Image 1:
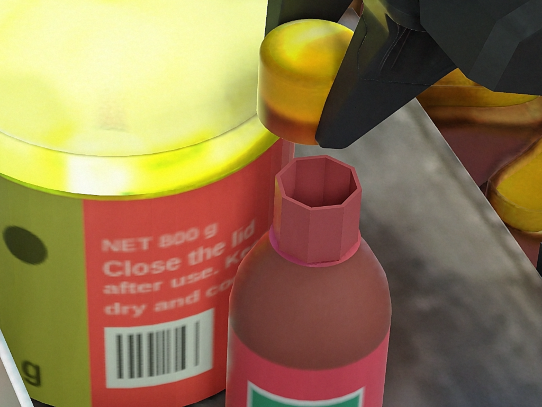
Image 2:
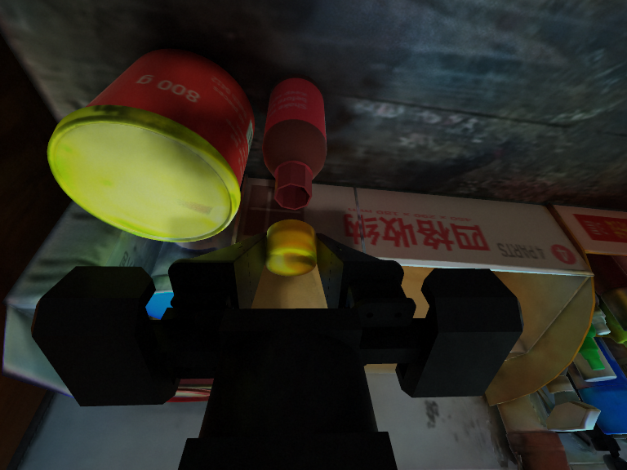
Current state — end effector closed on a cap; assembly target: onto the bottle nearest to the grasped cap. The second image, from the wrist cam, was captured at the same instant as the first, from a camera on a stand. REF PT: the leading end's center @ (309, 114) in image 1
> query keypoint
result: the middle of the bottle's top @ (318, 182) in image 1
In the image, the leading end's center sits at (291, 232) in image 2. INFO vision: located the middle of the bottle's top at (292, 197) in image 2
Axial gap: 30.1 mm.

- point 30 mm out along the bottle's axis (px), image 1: (323, 110)
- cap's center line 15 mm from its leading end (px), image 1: (312, 77)
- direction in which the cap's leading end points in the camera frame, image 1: [-0.04, 0.75, 0.67]
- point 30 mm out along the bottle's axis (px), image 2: (291, 228)
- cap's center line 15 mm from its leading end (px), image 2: (291, 250)
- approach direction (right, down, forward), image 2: [-0.01, -0.80, 0.60]
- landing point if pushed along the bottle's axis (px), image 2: (292, 201)
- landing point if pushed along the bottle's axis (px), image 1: (305, 186)
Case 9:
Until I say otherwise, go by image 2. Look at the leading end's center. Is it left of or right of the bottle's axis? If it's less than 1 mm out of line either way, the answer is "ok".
ok
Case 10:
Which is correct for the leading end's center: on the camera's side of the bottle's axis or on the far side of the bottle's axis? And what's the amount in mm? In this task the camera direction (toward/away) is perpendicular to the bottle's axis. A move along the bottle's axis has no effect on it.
5.0 mm to the far side
